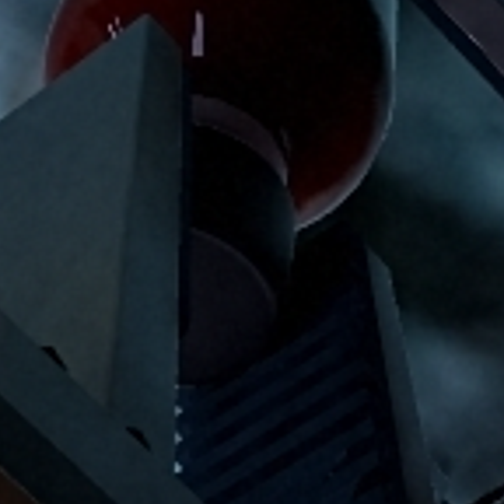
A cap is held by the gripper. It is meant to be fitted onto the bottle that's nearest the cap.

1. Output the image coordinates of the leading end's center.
(179, 211)
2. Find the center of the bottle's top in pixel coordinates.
(188, 203)
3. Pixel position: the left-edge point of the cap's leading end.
(65, 184)
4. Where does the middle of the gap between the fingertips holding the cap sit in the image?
(190, 206)
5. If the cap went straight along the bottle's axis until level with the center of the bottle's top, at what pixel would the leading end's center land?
(184, 189)
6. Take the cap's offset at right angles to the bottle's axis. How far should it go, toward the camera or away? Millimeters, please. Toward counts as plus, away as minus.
-1.9 mm
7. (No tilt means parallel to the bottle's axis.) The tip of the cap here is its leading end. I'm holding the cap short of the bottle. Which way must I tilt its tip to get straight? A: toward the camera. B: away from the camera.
B
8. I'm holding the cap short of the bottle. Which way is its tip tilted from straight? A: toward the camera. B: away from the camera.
A
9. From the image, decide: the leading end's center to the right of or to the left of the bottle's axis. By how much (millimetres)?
0.7 mm left
